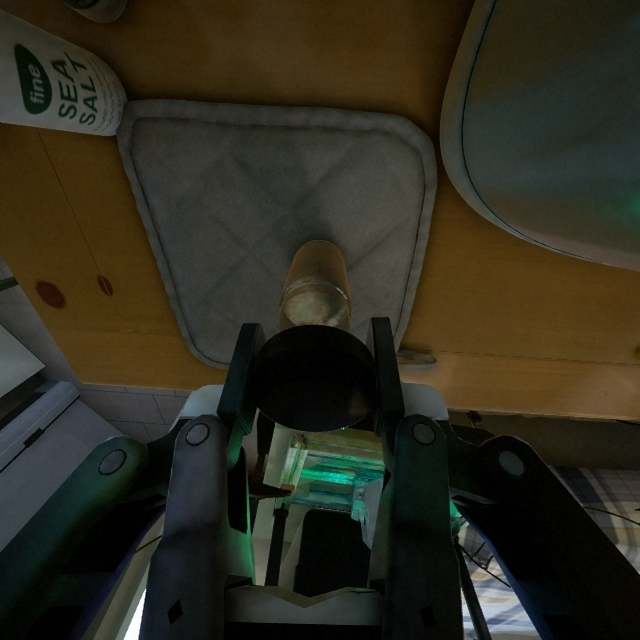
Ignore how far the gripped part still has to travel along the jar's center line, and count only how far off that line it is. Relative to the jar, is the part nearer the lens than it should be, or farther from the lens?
Nearer
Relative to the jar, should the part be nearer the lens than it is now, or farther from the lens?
Farther
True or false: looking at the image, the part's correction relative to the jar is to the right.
False
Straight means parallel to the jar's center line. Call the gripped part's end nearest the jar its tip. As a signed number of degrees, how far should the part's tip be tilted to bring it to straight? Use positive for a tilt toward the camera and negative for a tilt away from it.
-3°
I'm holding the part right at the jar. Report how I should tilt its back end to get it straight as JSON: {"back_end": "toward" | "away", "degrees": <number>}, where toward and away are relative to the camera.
{"back_end": "toward", "degrees": 3}
